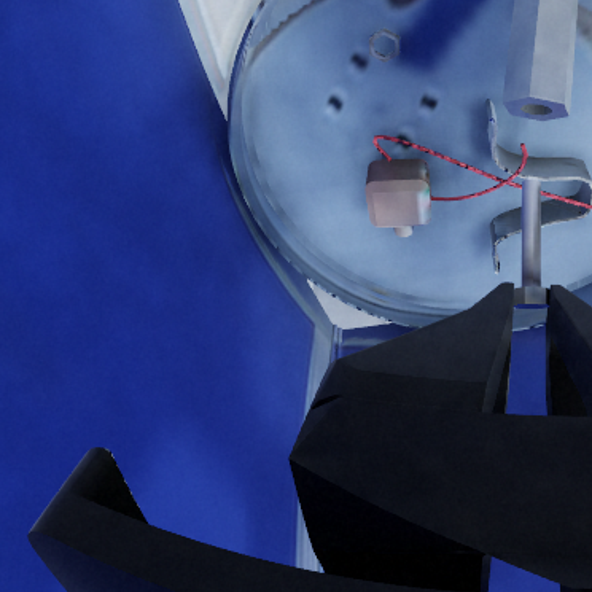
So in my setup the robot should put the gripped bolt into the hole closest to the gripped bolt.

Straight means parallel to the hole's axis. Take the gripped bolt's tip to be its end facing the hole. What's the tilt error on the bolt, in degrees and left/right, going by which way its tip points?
5° left
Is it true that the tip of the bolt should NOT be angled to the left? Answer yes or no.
yes
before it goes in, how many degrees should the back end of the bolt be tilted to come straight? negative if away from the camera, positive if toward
-7°
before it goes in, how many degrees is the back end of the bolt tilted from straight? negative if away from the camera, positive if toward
+7°
